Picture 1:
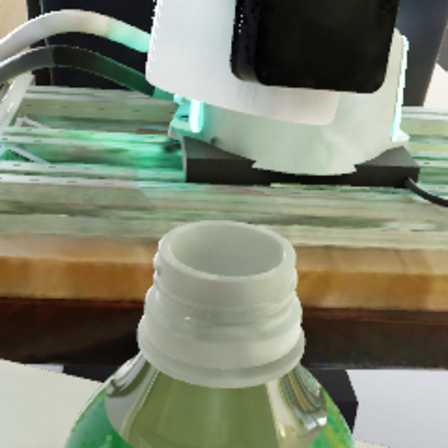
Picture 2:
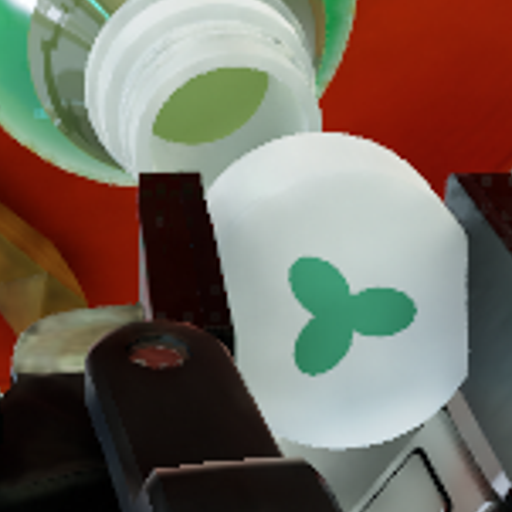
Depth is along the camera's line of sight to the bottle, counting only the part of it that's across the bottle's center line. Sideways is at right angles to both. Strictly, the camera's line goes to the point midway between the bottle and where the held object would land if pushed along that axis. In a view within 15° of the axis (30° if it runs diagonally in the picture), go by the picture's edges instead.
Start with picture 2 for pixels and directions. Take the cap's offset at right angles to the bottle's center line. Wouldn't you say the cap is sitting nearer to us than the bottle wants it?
No

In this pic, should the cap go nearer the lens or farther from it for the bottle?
Nearer

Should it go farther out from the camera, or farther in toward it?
Farther in toward the camera, 3 mm.

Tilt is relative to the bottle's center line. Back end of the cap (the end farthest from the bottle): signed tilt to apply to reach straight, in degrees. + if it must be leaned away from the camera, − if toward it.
13°

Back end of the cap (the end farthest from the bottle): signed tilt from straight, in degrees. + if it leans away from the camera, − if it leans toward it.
-13°

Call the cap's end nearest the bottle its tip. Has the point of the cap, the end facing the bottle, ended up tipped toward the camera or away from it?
Away from it

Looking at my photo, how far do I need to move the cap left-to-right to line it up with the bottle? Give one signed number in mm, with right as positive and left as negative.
-3 mm

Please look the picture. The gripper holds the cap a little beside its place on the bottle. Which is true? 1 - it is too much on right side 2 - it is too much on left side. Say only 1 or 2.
1
